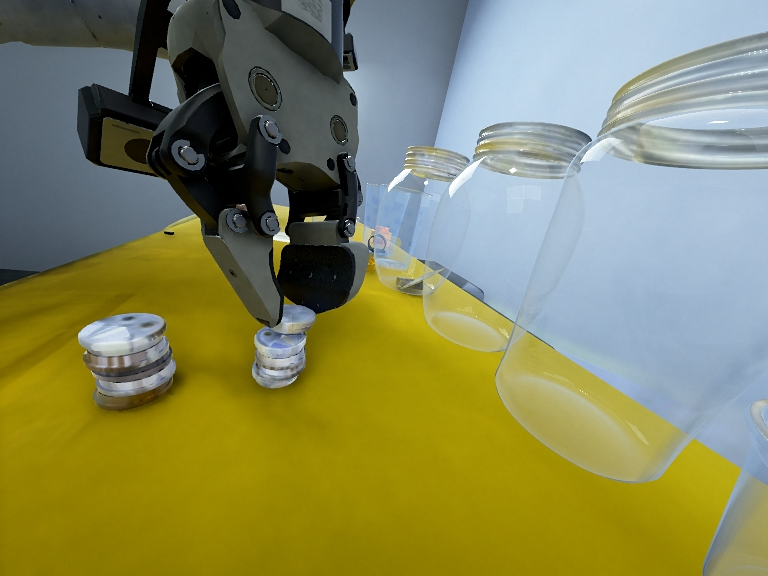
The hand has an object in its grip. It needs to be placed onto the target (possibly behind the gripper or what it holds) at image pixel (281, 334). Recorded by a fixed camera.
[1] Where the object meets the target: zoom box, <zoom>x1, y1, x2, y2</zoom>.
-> <zoom>230, 270, 360, 400</zoom>
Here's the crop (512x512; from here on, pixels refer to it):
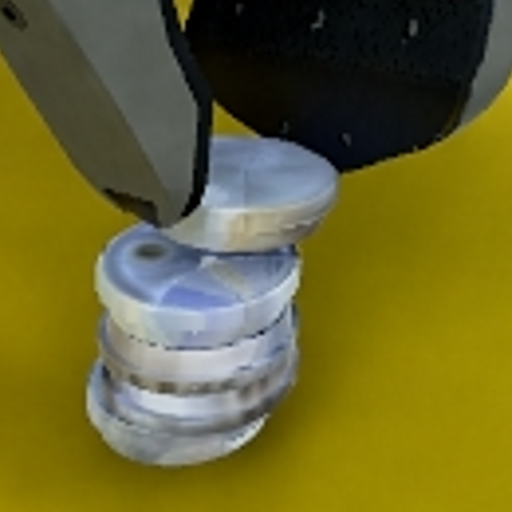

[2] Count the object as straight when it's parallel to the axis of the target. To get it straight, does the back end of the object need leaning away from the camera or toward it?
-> Toward the camera

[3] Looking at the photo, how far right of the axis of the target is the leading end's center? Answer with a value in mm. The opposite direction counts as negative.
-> +4.2

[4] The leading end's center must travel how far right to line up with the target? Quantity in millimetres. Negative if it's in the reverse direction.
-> -4.2

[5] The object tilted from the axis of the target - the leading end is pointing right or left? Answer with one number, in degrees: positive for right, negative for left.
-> -0.1

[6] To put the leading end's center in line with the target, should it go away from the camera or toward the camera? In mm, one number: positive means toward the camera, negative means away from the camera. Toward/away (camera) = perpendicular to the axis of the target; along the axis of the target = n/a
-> +3.3

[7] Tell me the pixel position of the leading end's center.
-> (239, 212)

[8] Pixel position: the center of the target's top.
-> (203, 255)

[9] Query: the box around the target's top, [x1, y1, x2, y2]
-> [96, 207, 301, 310]

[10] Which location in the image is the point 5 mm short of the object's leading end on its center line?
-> (242, 179)

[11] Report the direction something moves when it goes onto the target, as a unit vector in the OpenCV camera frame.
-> [-0.20, 0.92, 0.33]

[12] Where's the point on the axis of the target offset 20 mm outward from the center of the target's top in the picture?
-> (212, 122)

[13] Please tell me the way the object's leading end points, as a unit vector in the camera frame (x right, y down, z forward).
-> [-0.18, 0.94, 0.28]

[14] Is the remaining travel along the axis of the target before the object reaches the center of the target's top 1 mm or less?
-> No

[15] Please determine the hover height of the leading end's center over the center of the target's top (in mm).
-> 4.9

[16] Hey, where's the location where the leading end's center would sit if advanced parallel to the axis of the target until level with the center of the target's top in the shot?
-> (236, 242)

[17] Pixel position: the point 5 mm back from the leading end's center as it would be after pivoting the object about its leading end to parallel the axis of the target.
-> (241, 180)
